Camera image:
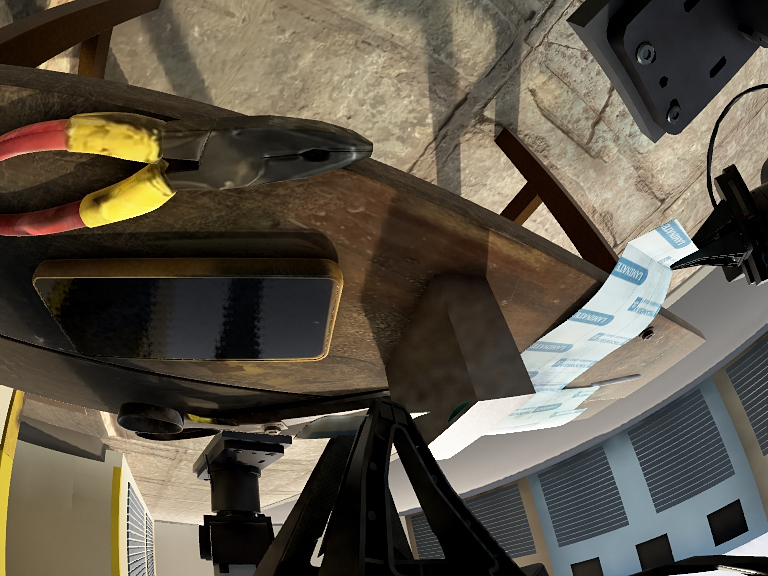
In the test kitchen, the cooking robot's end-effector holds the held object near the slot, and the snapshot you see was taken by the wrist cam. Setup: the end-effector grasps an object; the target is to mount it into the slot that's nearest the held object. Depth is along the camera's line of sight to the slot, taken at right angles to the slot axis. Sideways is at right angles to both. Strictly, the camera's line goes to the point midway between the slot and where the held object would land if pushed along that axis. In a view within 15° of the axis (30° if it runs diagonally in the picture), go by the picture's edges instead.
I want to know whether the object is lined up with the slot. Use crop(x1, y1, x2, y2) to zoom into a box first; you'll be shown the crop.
crop(230, 236, 570, 576)
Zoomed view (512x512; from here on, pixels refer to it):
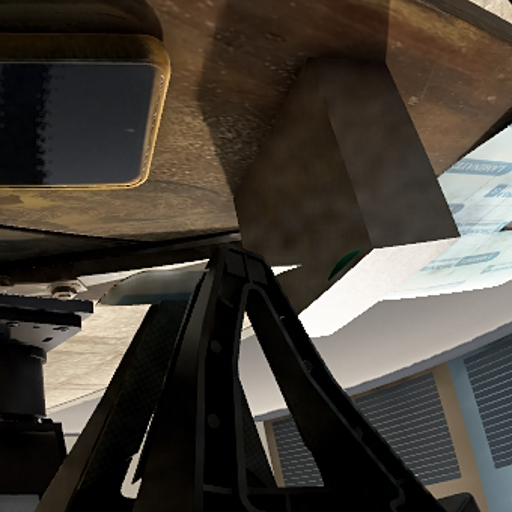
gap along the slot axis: 28.2 mm
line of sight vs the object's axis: 41 degrees
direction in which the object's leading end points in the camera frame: [0.71, 0.21, 0.67]
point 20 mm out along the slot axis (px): [284, 269]
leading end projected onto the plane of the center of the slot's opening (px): [358, 269]
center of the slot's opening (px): [342, 263]
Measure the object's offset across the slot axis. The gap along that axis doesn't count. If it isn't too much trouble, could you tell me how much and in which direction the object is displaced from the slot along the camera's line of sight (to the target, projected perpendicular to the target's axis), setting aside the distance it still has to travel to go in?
9.5 mm toward the camera
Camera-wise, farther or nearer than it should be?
Nearer
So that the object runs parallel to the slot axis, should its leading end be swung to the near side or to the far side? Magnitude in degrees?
26 degrees to the near side
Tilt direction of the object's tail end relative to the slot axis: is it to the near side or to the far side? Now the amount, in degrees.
26 degrees to the near side
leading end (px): [271, 279]
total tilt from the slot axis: 26 degrees
